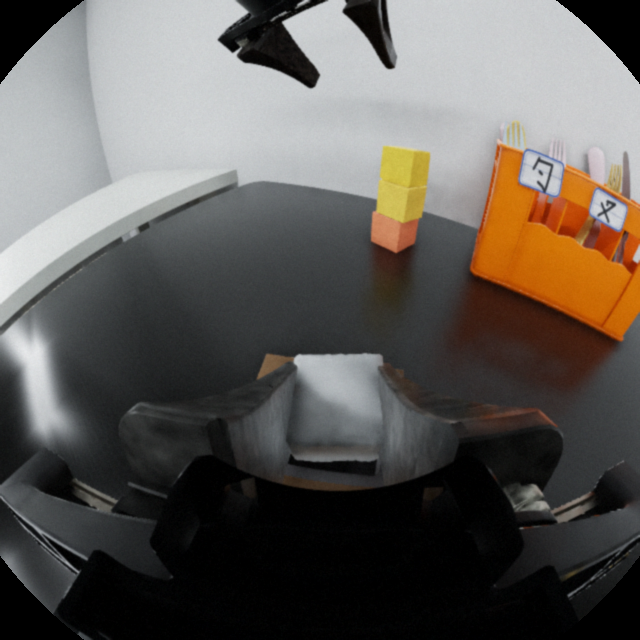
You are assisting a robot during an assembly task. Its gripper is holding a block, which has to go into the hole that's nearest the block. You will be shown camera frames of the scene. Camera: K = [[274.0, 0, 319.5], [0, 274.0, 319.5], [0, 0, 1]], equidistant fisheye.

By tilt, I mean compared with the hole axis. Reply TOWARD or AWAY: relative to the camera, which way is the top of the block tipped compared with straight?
TOWARD

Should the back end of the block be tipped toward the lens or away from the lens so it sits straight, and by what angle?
Away from the lens, 6°

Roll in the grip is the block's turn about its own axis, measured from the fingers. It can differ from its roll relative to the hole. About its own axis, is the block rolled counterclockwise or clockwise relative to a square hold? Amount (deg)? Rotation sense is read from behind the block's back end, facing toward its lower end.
0°

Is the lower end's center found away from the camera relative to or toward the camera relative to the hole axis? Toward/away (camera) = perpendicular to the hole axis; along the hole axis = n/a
Away

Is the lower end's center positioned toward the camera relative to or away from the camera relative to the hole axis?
Away

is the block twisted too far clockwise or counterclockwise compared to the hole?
counterclockwise

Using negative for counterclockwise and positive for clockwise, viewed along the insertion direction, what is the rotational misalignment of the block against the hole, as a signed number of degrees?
-8°

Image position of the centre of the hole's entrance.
[336, 426]

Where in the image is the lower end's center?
[335, 422]

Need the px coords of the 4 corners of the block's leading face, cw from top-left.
[297, 384], [375, 385], [379, 462], [291, 461]

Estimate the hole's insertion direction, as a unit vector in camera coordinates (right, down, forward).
[0.03, 0.72, 0.69]

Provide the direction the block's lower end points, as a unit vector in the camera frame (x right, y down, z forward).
[0.05, 0.65, 0.76]

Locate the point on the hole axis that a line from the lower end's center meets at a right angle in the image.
[336, 424]

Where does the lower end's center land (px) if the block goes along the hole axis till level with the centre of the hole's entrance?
[335, 424]

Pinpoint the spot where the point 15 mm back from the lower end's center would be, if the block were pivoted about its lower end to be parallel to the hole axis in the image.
[336, 405]
